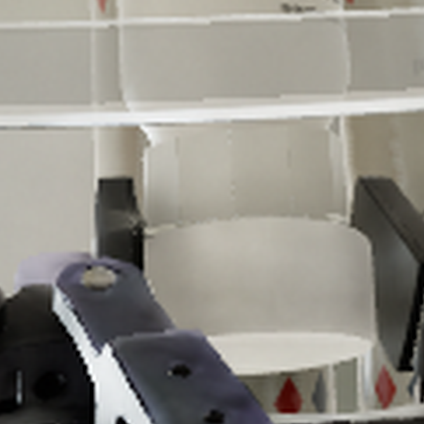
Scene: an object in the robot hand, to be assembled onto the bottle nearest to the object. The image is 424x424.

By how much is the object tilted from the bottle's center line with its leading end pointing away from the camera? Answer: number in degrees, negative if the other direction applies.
13

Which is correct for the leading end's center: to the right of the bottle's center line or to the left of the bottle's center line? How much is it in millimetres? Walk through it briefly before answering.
Leading end at [248, 255], bottle at [246, 227]
Gap along the axis ≈ 5.5 mm
Pushed straight on, it lands at [247, 225]
Its miss has a component of 0.5 px to the right
Scale that way ≈ 5.43 px/mm
Offset = 0.5 / 5.43 = 0.1 mm
So: right, 0.1 mm

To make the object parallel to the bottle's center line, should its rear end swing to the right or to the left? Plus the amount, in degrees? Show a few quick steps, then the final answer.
Leading end at [248, 255]
10 mm back along its center line: [250, 309]
If it were straight, that would be at [251, 310]
The difference has a component of 0.5 px to the left
At about 5.62 px/mm, that's 0.5 / 5.62 = 0.1 mm
Its rear end leans asin(0.1 / 10) = 1° that way, so its leading end points to the right
So: right, 1°

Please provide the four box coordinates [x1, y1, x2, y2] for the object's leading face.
[126, 216, 370, 286]
